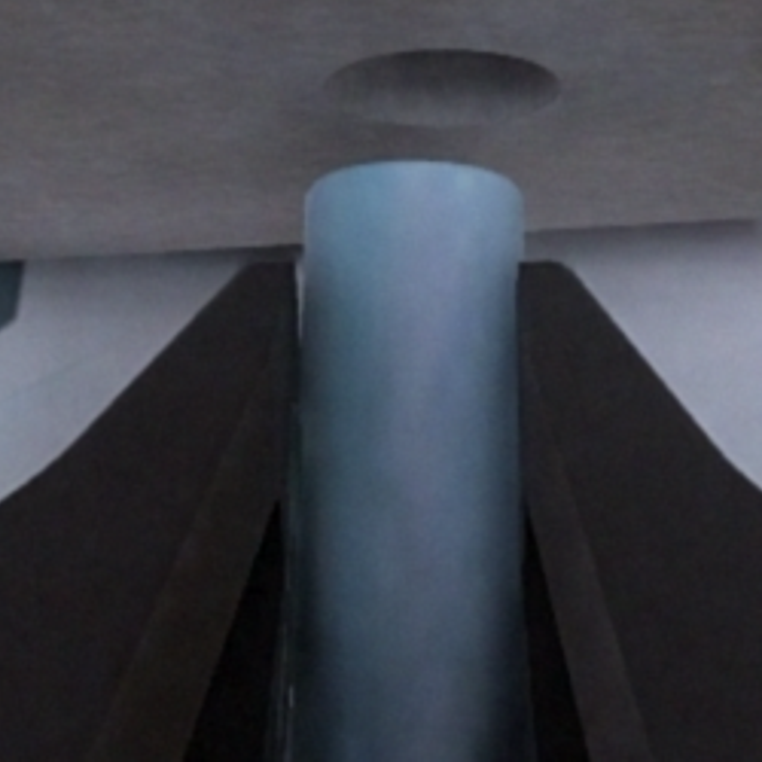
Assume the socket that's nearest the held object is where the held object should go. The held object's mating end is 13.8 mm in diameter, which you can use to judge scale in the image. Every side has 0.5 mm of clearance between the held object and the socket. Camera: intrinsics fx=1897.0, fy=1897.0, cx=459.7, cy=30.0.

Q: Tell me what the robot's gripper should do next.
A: Move the held object 1.8 mm right and 4.2 mm to the near side. Then push it straight in.
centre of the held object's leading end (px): (414, 191)
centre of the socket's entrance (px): (442, 90)
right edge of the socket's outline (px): (561, 89)
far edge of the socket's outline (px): (441, 126)
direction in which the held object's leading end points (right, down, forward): [0.00, -0.93, 0.36]
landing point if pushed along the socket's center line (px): (414, 111)
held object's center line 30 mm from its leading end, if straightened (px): (415, 691)
